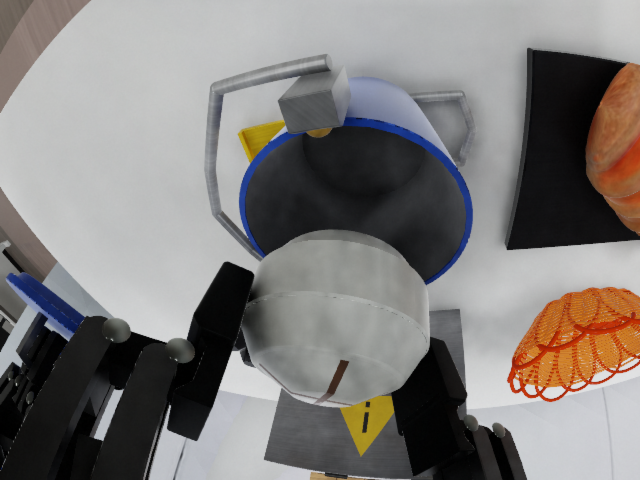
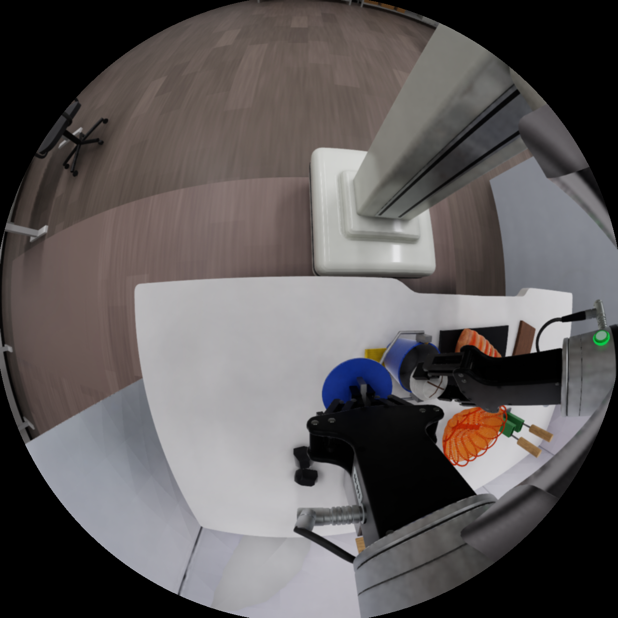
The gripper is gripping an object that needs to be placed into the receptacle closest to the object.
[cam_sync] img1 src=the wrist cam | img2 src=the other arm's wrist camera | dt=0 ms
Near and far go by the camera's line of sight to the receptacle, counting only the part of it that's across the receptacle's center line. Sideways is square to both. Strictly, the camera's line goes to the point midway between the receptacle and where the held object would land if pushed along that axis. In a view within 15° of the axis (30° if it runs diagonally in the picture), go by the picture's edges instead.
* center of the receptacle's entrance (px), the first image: [352, 231]
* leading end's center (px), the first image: [343, 276]
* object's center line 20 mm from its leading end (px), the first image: [332, 343]
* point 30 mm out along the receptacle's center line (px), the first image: [338, 329]
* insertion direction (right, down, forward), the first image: [0.17, -0.70, 0.69]
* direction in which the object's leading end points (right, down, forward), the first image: [0.17, -0.72, 0.67]
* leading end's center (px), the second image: [422, 376]
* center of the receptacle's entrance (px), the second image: [421, 368]
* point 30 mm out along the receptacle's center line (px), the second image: [434, 376]
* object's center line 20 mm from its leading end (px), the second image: [431, 382]
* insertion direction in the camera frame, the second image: [-0.06, -0.05, 1.00]
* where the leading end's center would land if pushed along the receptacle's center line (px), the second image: [418, 374]
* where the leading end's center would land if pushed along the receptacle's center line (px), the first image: [347, 250]
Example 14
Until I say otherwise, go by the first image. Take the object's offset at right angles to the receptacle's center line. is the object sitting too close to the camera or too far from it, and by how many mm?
too far from the camera, 7.7 mm
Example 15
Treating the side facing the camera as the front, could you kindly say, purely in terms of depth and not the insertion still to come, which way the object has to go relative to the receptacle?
Toward the front
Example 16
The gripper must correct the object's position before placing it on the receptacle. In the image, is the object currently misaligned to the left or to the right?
To the left
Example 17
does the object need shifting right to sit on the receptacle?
yes
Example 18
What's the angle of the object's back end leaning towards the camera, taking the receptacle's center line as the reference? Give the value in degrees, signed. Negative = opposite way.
-1
